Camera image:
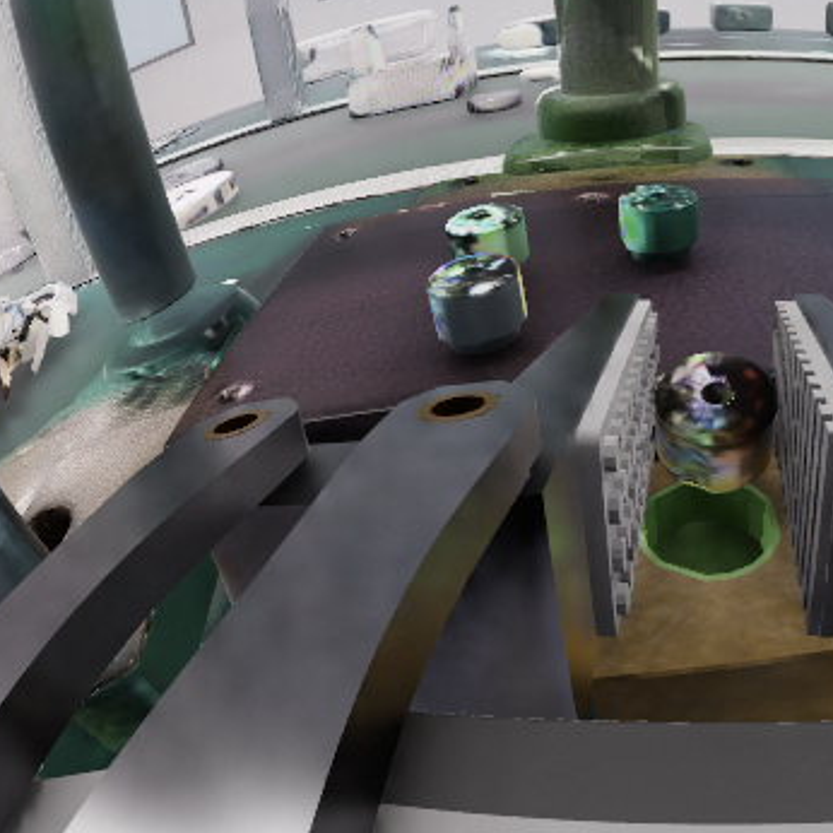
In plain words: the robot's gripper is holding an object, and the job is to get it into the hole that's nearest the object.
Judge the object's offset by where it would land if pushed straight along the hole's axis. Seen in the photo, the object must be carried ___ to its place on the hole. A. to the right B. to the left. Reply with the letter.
B
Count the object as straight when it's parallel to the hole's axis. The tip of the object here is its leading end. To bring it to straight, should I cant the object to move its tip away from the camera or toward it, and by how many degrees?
Tip toward the camera, 12°
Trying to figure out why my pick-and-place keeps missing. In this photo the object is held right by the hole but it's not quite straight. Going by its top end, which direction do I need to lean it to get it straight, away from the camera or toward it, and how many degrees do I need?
Away from the camera, 12°
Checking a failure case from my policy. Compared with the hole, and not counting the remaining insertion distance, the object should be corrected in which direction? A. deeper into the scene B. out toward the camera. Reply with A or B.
B
